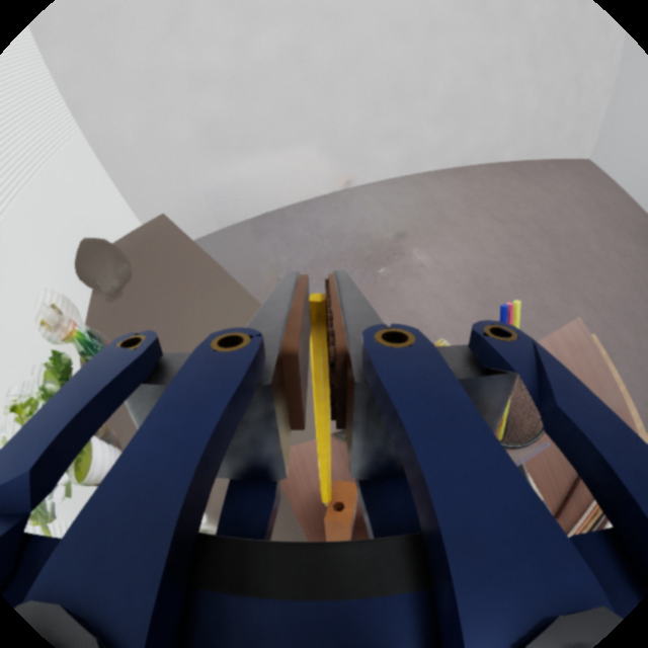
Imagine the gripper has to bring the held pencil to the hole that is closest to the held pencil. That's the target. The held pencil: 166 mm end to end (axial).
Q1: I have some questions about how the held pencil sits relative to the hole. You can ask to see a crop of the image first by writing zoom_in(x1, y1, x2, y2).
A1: zoom_in(280, 450, 390, 560)
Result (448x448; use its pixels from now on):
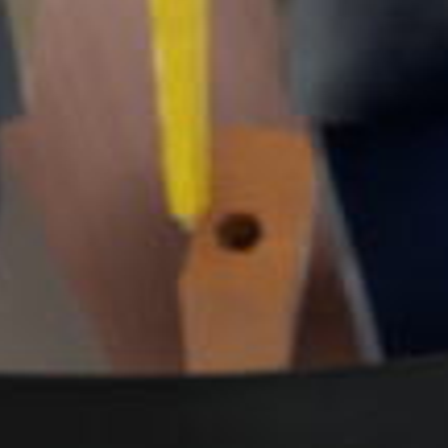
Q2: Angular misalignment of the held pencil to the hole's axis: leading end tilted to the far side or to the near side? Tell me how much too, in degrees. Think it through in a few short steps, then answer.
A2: Leading end at [188, 227]
50 mm back along its center line: [182, 98]
If it were straight, that would be at [177, 78]
The difference has a component of 19.9 px to the near side
At about 5.25 px/mm, that's 19.9 / 5.25 = 3.8 mm
Its tail end leans asin(3.8 / 50) = 4° that way, so its leading end points to the far side
=> 4° to the far side
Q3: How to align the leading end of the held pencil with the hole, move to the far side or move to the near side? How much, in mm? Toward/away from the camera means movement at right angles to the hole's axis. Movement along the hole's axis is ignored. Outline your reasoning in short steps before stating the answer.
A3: Leading end at [188, 227], hole at [239, 231]
Gap along the axis ≈ 2.1 mm
Pushed straight in, it lands at [189, 232]
Its miss has a component of 1.6 px to the far side
Scale that way ≈ 4.54 px/mm
Offset = 1.6 / 4.54 = 0.4 mm
=> 0.4 mm to the near side
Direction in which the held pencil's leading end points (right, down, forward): [0.03, 0.86, 0.51]
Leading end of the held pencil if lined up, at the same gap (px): [238, 226]
